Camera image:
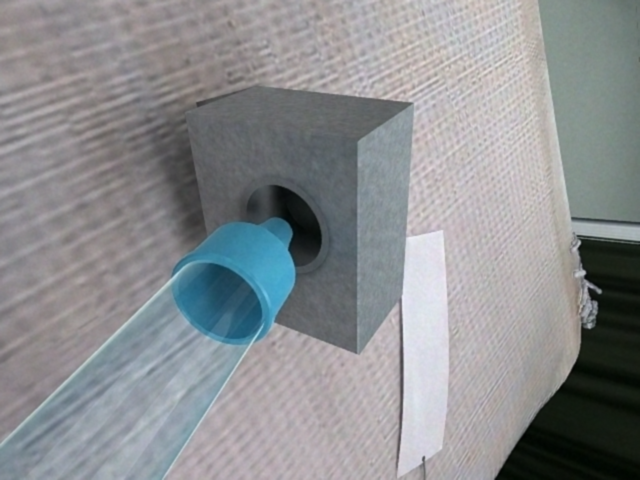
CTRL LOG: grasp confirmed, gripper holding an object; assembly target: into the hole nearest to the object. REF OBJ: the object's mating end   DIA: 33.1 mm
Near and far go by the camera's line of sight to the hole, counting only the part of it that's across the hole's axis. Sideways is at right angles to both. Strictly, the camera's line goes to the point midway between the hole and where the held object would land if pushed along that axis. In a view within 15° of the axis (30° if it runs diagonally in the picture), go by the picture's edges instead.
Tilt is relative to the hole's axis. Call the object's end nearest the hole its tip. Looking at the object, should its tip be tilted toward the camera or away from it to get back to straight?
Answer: toward
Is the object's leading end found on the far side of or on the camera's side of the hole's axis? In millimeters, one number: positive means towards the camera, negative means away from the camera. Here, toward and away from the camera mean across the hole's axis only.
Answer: -0.5
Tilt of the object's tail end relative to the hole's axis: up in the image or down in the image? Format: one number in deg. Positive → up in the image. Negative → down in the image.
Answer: -8
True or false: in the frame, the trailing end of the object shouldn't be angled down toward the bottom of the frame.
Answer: True
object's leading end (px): [279, 229]
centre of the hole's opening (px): [282, 227]
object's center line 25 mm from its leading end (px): [251, 263]
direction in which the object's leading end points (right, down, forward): [0.32, -0.48, 0.82]
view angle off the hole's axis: 46°
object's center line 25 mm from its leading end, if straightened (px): [238, 261]
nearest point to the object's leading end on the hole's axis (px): [280, 229]
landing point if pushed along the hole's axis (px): [281, 227]
